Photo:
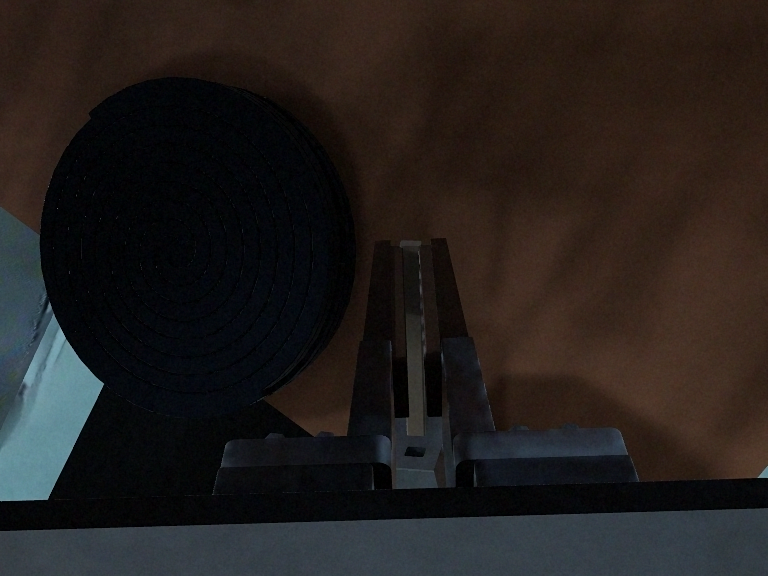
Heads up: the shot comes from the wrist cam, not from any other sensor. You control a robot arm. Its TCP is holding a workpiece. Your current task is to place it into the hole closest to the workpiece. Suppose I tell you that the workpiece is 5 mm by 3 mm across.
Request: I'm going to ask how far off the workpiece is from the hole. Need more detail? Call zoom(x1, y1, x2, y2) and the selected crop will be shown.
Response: zoom(360, 340, 520, 500)
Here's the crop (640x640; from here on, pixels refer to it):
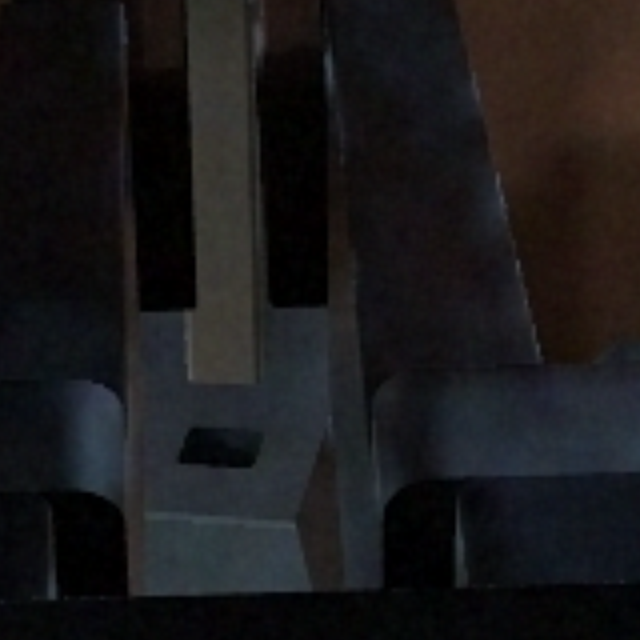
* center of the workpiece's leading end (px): [226, 369]
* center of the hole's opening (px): [221, 447]
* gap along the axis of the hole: 9.0 mm
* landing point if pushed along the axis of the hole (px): [250, 465]
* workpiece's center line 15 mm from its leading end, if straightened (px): [183, 202]
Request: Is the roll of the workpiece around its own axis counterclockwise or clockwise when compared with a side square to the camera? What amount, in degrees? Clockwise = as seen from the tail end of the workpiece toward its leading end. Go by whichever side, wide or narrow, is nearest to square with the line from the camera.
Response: clockwise, 7 deg
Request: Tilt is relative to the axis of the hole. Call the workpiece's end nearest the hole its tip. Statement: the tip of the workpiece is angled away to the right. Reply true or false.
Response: false
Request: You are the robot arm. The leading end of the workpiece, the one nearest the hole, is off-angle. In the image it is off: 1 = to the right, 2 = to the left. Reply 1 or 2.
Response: 2
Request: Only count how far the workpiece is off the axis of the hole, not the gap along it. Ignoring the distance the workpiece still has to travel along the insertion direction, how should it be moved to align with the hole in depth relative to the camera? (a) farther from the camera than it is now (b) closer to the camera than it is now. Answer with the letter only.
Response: a
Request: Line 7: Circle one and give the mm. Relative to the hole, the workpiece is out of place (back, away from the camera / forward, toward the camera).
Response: Forward, toward the camera, 2.4 mm
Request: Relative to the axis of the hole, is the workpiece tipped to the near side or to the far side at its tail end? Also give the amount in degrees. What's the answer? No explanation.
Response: far side, 4 deg
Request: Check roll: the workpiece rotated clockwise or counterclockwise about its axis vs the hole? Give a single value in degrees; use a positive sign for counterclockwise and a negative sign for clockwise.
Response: 10
